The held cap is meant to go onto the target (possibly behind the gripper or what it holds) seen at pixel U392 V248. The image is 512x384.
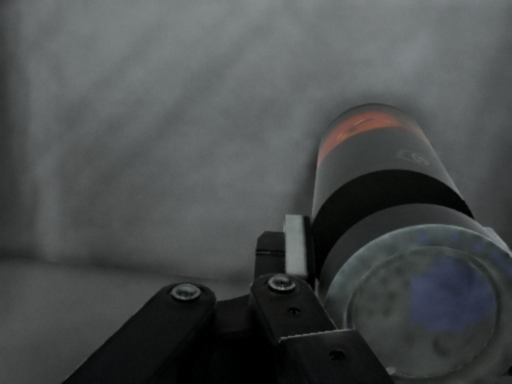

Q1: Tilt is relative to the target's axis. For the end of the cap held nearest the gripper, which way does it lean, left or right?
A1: right
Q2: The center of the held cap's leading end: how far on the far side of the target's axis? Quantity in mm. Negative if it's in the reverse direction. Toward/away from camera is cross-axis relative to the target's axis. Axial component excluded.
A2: 3
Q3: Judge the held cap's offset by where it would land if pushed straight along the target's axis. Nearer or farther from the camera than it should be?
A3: farther
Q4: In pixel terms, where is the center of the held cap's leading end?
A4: (412, 291)
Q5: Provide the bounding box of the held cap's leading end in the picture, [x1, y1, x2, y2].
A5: [318, 203, 507, 371]
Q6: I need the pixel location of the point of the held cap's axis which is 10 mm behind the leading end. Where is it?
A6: (423, 315)
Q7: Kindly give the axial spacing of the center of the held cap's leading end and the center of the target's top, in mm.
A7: 17 mm
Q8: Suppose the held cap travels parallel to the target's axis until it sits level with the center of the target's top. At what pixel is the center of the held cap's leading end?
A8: (404, 257)
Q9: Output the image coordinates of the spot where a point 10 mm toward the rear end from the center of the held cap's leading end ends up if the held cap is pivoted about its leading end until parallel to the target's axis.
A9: (417, 316)
